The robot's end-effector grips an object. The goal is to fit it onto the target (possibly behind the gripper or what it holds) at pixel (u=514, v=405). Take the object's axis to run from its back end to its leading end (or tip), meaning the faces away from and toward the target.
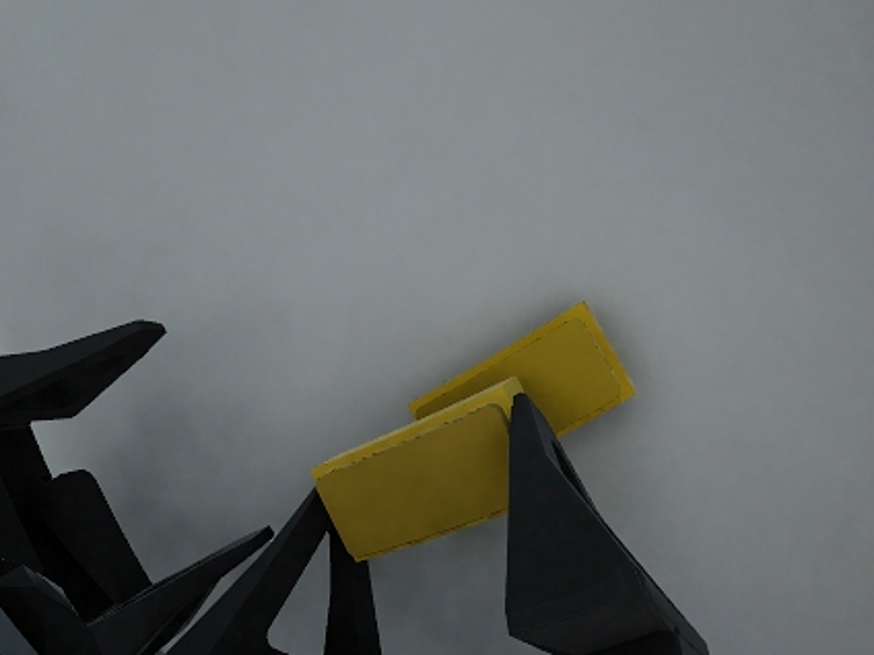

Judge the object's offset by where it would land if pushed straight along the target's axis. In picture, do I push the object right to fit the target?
Yes
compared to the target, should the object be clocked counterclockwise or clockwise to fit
counterclockwise
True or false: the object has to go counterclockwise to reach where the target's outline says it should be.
True.
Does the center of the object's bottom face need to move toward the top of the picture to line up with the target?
Yes
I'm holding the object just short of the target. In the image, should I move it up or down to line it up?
up
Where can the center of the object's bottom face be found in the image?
[444, 464]
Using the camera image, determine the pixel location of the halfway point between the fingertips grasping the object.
[426, 451]
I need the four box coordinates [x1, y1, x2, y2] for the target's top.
[410, 312, 626, 486]
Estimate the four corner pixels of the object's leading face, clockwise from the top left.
[340, 453], [515, 374], [562, 471], [381, 538]
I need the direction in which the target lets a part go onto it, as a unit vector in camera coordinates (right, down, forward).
[0.36, 0.06, 0.93]
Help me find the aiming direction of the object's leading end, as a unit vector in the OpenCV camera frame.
[0.36, 0.05, 0.93]
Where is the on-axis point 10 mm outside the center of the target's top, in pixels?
[507, 412]
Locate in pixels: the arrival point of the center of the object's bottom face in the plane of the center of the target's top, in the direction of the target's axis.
[447, 462]
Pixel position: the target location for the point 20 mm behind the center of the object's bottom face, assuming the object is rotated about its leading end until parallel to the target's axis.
[421, 485]
